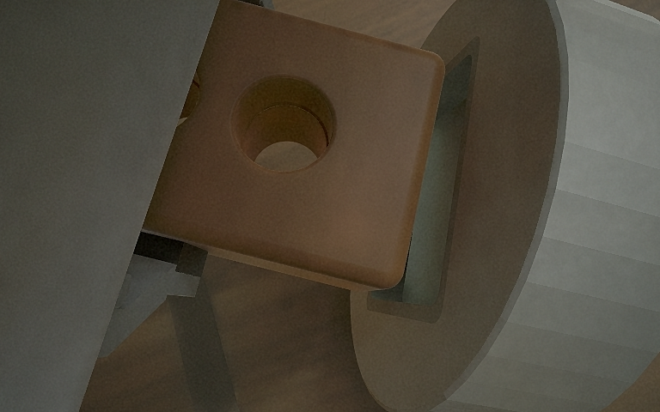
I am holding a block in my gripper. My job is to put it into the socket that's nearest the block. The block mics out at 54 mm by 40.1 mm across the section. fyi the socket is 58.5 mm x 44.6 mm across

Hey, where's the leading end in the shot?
(405, 188)
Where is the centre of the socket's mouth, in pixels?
(414, 190)
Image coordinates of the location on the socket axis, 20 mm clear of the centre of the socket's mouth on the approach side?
(342, 171)
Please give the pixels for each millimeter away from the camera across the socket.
1.3
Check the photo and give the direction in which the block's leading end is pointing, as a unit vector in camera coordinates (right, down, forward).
[0.97, 0.25, 0.02]
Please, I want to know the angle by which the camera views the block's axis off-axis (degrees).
80
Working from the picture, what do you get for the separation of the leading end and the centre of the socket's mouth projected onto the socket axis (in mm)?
4.3
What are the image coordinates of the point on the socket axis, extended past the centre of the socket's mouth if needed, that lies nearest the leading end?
(399, 186)
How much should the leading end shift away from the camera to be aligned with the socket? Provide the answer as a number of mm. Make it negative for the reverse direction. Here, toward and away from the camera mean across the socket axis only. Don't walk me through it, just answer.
+4.8
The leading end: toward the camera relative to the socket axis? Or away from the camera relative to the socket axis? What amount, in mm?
4.8 mm toward
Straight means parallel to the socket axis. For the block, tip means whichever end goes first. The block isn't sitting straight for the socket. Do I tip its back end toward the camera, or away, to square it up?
Toward
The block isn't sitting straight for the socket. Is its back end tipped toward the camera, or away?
Away
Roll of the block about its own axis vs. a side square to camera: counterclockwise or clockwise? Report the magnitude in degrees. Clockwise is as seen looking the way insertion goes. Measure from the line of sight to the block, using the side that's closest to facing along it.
17 degrees counterclockwise
